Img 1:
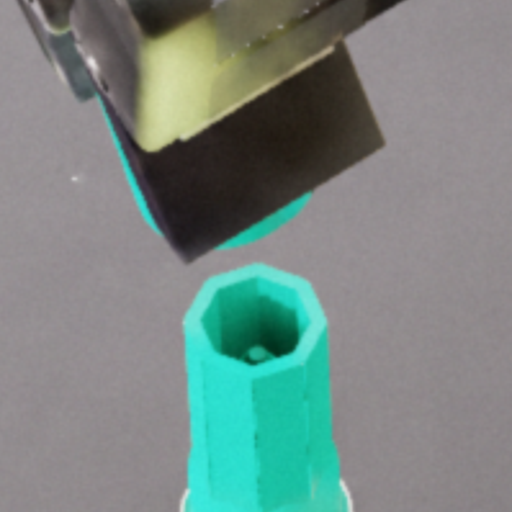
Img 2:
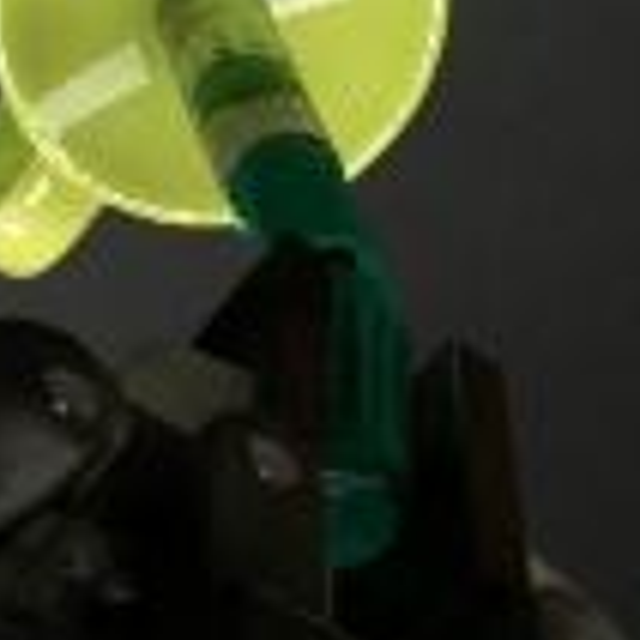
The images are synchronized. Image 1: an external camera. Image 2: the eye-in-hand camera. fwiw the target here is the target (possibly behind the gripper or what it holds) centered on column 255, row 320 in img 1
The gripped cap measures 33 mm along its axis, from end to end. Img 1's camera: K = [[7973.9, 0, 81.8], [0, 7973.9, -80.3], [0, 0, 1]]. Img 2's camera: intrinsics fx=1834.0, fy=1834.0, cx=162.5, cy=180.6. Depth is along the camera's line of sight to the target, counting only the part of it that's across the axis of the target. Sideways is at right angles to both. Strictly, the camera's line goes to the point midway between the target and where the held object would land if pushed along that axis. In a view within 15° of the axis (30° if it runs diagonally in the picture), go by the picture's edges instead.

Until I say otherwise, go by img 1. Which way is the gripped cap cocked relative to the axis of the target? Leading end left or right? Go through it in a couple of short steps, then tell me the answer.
Leading end at (229, 174)
10 mm back along its center line: (202, 108)
If it were straight, that would be at (225, 106)
The difference has a component of 23.4 px left
At about 11.23 px/mm, that's 23.4 / 11.23 = 2.1 mm
Its rear end leans asin(2.1 / 10) = 12° that way, so its leading end points right
Final answer: Right
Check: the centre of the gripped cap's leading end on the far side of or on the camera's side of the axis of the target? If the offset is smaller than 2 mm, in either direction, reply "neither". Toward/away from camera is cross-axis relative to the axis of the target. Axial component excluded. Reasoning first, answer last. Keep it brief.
Img 1: leading end at (229, 174), target at (255, 320)
Img 2: leading end at (329, 331), target at (329, 282)
Let g be the gap along the axis, d the offset away from img 1's camera, and s the offset to the right in img 1
s ≈ -1.6 mm
In img 1 it looks 13.3 mm out along the axis: 0.59 g + 0.81 d = 13.3
In img 2 it looks 4.9 mm out along the axis: 0.45 g - 0.88 d - 0.13 s = 4.9
Solving: g = 17.5 mm, d = 3.6 mm
Final answer: Far side
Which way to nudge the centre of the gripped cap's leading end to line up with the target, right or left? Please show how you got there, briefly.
Leading end at (229, 174), target at (255, 320)
Gap along the axis ≈ 17.6 mm
Pushed straight on, it lands at (236, 289)
Its miss has a component of 17.6 px left
Scale that way ≈ 10.92 px/mm
Offset = 17.6 / 10.92 = 1.6 mm
Final answer: Right
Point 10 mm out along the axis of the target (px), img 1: (252, 255)
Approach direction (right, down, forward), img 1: [0.05, 0.63, 0.78]
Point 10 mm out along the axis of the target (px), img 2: (345, 318)
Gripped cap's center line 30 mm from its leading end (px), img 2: (330, 499)
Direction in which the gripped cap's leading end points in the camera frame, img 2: [0.08, -0.46, 0.89]
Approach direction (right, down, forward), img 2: [-0.10, -0.36, 0.93]
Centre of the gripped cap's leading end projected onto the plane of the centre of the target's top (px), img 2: (302, 266)
